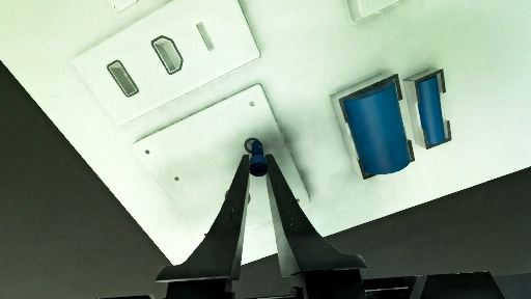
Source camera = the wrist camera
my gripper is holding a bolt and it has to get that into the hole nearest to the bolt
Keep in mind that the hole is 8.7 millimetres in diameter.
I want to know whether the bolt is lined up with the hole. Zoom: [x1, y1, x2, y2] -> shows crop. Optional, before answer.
[200, 100, 310, 210]
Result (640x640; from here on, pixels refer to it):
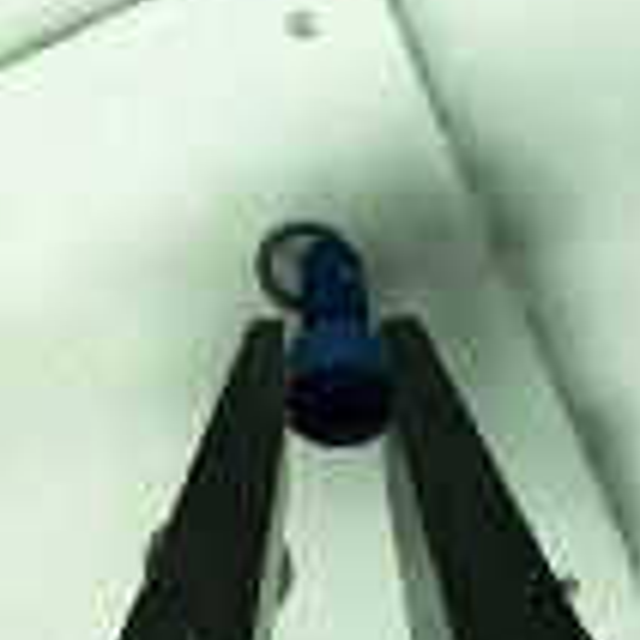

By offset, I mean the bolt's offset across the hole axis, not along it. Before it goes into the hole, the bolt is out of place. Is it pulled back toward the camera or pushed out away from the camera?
Pulled back

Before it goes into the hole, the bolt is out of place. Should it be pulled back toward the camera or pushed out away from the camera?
Pushed out

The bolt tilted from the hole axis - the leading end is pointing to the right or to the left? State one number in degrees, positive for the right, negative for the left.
-5

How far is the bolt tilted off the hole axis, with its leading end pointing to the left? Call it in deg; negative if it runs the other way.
5

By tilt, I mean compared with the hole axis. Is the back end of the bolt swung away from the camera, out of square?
Yes

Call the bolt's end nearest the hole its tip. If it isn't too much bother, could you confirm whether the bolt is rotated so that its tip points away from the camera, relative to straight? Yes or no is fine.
No

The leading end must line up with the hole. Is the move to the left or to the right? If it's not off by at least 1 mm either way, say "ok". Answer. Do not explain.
left

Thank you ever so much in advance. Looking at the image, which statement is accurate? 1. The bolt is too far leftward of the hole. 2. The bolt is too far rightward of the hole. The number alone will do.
2
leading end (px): [329, 264]
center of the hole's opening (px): [304, 267]
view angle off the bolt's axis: 33°
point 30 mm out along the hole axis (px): [290, 360]
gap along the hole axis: 0.002 m
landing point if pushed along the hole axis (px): [330, 258]
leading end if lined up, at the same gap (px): [304, 272]
